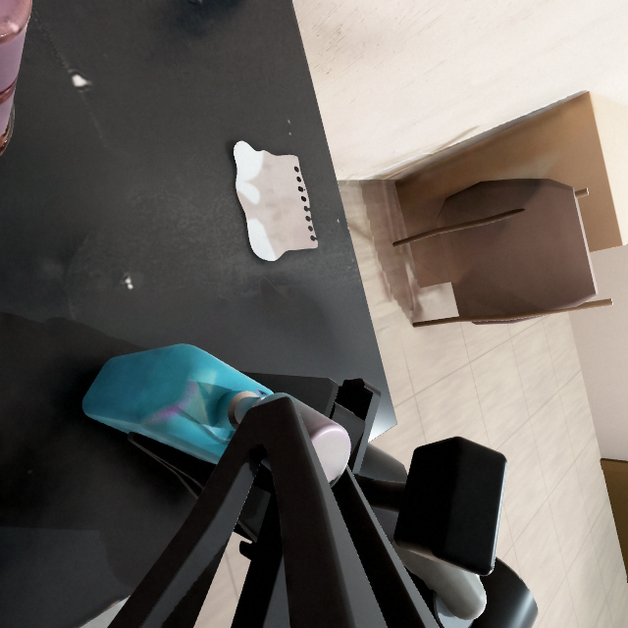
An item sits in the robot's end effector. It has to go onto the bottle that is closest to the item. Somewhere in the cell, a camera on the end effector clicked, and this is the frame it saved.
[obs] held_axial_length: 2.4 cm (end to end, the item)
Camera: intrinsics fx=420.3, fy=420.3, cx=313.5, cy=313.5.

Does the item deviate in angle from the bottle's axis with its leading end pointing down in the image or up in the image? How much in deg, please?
up, 19°

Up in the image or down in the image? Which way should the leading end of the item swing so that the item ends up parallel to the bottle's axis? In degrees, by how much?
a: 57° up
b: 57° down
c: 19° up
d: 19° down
d

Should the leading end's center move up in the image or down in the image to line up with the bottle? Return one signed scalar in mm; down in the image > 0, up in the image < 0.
-3.4

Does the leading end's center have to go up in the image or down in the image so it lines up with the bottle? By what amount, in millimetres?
up, 3.4 mm

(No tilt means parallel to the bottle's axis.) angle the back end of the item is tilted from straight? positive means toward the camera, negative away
-7°
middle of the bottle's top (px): (263, 412)
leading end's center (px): (272, 425)
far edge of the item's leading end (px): (297, 426)
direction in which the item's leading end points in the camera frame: [-0.65, -0.22, 0.73]
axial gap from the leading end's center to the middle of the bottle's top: 6.6 mm
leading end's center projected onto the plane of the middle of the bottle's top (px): (261, 423)
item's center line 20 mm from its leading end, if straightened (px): (313, 430)
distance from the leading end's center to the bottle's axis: 3.5 mm
